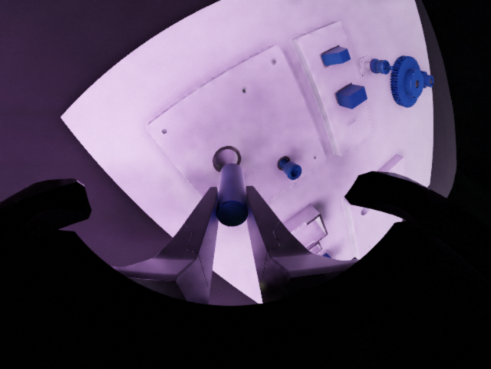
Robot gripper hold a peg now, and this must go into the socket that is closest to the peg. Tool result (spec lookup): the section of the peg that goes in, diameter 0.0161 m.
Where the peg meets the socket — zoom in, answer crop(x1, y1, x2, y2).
crop(170, 130, 270, 230)
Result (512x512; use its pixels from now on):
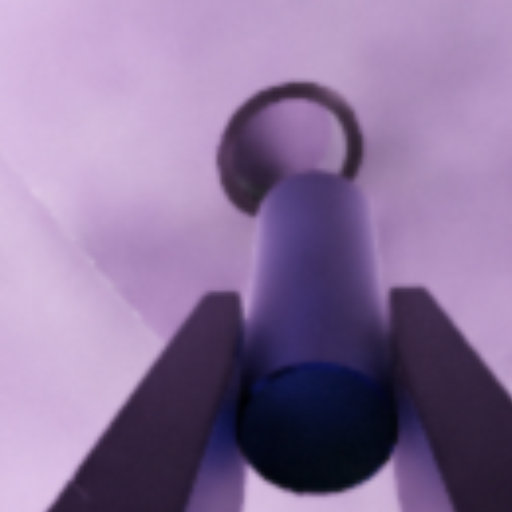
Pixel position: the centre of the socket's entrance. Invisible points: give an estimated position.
(290, 155)
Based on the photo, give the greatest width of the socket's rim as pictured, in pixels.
119
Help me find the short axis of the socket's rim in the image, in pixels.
104
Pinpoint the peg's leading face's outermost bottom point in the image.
(317, 276)
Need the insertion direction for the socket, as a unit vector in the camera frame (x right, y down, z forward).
[-0.32, -0.46, 0.83]
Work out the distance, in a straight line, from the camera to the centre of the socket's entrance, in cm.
16.5 cm
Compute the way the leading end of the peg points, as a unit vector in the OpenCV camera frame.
[-0.06, -0.46, 0.89]
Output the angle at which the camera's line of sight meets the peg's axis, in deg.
25
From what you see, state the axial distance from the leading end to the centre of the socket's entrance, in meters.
0.0141
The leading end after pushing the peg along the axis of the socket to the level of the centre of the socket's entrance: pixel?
(290, 184)
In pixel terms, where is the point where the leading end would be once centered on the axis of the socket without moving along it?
(316, 193)
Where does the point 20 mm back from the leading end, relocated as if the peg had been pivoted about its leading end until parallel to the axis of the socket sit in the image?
(360, 292)
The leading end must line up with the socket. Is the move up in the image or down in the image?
up
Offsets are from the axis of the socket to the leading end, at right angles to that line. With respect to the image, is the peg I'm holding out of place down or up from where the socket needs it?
down
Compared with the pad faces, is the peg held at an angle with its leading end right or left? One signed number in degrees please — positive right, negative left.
0
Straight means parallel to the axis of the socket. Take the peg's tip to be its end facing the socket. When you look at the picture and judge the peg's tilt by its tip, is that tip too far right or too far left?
The tip is too far right.
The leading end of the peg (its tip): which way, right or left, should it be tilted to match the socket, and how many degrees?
Left, 15°
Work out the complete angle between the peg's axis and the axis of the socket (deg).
15
